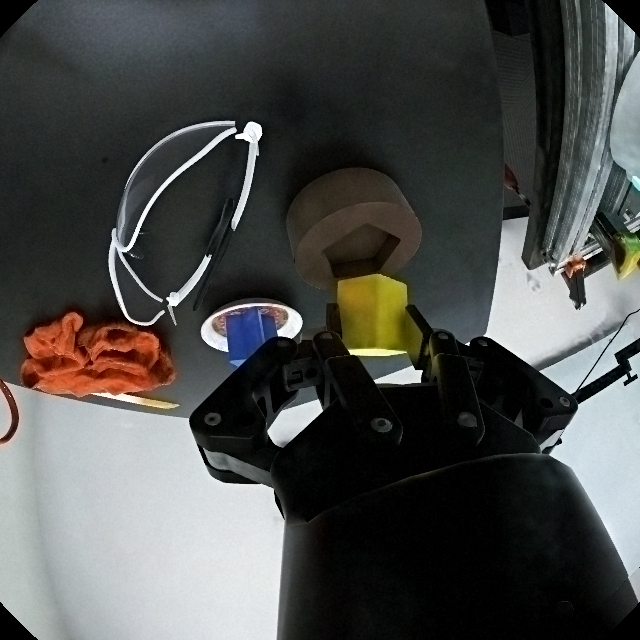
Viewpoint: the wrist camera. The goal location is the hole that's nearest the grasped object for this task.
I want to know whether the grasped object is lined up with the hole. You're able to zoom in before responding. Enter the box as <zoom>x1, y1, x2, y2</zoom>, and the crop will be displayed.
<zoom>250, 170, 470, 390</zoom>
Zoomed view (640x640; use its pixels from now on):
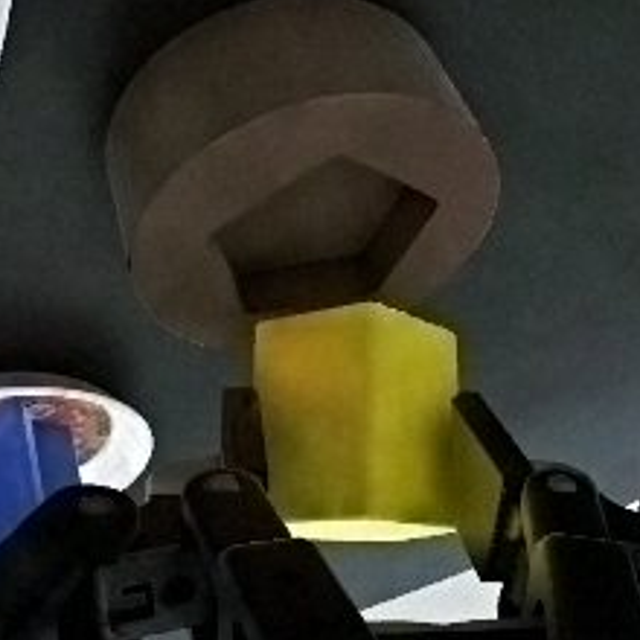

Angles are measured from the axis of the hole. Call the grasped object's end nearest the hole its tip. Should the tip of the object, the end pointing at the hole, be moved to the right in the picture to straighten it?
No

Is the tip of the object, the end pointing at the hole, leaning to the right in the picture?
Yes

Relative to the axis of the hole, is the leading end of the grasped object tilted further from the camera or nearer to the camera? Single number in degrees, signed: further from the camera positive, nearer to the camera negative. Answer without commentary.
-10

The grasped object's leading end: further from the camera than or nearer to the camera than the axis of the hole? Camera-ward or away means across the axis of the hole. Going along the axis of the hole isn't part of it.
Further
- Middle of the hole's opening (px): (322, 243)
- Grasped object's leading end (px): (352, 337)
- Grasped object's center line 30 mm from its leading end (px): (352, 483)
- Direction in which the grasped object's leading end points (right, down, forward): [0.04, -0.98, 0.21]
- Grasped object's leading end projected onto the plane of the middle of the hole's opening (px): (337, 298)
